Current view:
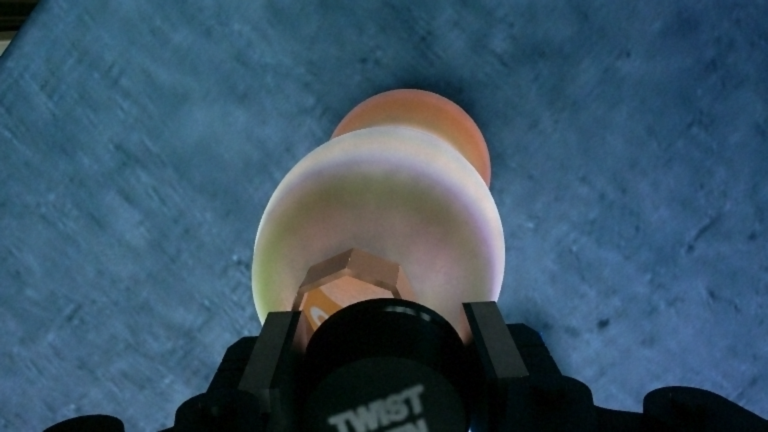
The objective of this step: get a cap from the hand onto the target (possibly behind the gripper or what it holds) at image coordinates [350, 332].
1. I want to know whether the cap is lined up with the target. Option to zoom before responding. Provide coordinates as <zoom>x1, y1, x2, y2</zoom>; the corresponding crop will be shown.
<zoom>190, 32, 590, 432</zoom>
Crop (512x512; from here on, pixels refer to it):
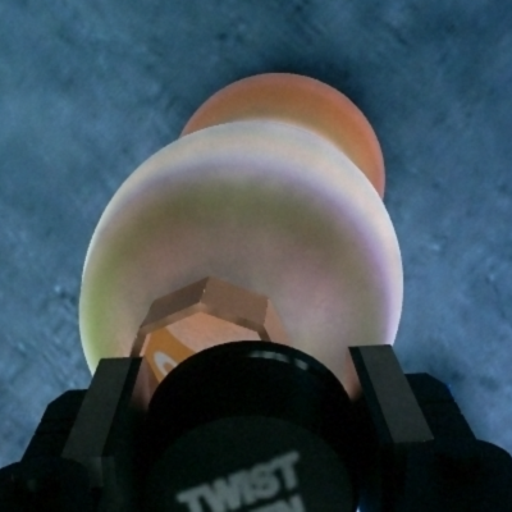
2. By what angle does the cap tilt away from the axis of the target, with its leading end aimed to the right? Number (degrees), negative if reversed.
-7
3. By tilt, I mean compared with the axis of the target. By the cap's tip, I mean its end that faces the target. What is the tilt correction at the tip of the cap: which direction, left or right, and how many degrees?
Right, 7°
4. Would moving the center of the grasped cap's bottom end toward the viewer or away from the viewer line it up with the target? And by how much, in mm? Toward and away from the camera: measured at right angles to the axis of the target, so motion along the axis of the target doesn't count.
toward, 4 mm
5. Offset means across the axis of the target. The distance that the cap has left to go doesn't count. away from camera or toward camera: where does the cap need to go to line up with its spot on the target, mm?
toward camera, 4 mm
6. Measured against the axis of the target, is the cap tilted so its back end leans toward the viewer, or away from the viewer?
away
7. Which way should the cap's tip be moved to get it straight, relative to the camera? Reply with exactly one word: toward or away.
away
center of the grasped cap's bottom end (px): (250, 432)
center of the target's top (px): (205, 385)
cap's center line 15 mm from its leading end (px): (251, 494)
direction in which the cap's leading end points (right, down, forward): [-0.01, -0.40, 0.92]
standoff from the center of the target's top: 4 mm
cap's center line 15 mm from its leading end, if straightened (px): (242, 480)
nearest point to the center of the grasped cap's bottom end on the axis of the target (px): (202, 394)
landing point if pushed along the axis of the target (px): (251, 421)
